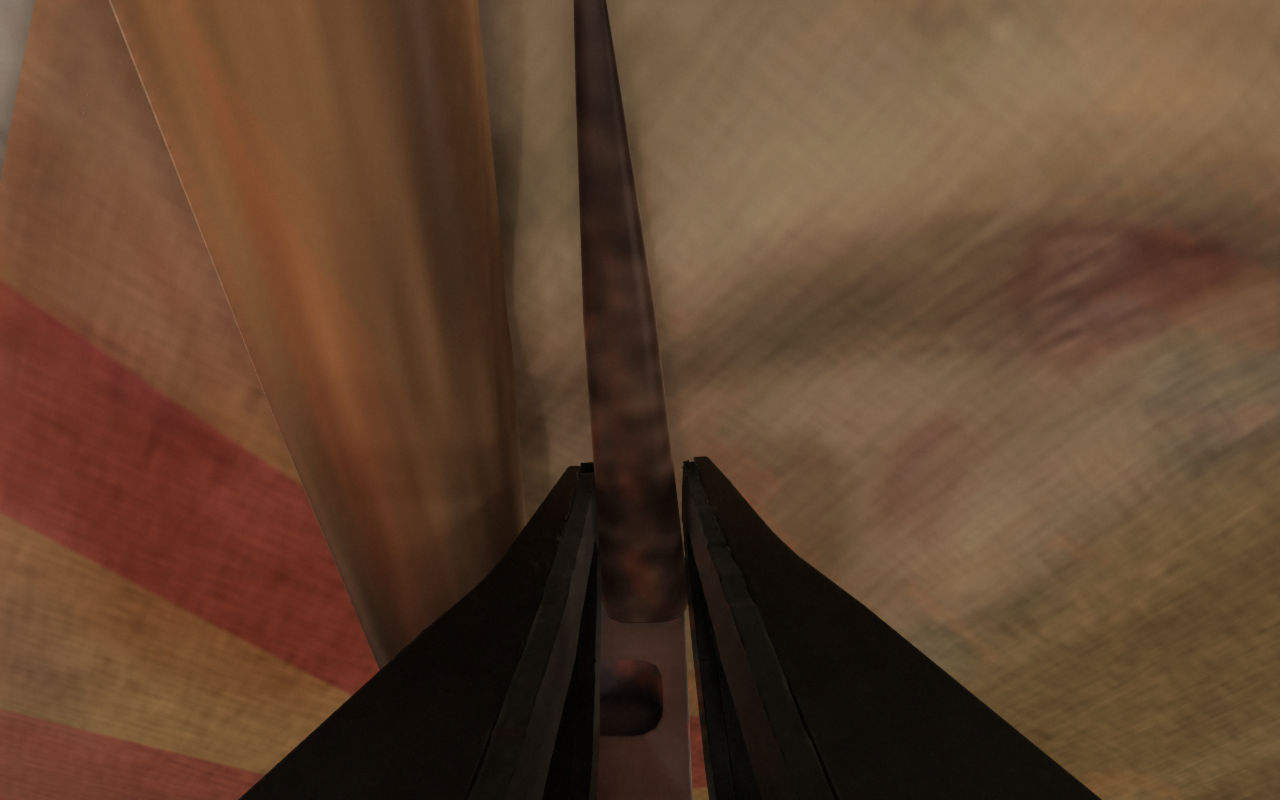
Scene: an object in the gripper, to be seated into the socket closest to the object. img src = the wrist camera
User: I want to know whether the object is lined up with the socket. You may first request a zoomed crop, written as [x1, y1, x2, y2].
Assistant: [400, 200, 970, 770]
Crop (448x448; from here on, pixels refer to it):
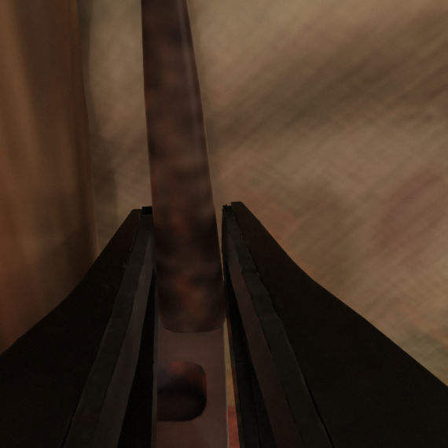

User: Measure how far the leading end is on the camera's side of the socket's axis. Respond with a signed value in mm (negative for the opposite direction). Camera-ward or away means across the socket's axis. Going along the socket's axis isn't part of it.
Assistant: +2.1

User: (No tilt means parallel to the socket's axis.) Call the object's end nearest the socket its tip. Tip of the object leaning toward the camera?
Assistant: Yes

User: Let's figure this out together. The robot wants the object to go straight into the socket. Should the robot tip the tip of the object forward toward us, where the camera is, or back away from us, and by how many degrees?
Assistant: Back away from us, 7 degrees.

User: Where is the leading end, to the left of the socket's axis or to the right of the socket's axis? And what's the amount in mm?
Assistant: Right, 7.9 mm

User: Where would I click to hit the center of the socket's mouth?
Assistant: (173, 389)

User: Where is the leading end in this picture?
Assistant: (193, 309)

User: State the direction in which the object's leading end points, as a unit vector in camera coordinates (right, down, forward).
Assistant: [0.08, 0.92, 0.37]

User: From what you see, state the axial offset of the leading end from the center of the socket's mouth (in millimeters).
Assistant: 33.9 mm

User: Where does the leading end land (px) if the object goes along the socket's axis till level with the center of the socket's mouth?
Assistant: (201, 392)

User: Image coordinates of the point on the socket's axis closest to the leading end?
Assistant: (161, 307)
